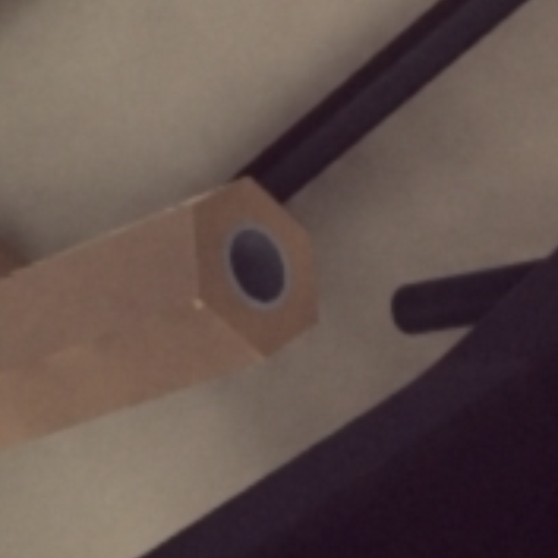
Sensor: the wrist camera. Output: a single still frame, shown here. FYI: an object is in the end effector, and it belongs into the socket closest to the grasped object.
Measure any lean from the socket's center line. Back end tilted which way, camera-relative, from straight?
Away from the camera.
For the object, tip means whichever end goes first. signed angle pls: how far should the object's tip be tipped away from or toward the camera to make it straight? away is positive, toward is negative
+8°
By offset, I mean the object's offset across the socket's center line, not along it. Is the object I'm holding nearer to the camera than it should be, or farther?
It's nearer than it should be.
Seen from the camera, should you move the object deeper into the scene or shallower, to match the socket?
Deeper
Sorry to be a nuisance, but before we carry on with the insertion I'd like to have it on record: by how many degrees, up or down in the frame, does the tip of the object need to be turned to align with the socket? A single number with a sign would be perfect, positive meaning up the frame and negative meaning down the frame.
-8°
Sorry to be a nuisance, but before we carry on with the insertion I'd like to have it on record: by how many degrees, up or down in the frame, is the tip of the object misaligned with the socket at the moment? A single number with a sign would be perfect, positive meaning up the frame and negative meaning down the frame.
+8°
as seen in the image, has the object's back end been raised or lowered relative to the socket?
it's been lowered.
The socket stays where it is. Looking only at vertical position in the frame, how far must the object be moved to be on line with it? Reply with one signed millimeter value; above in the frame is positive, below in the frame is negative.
+7.7 mm
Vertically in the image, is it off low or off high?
Low
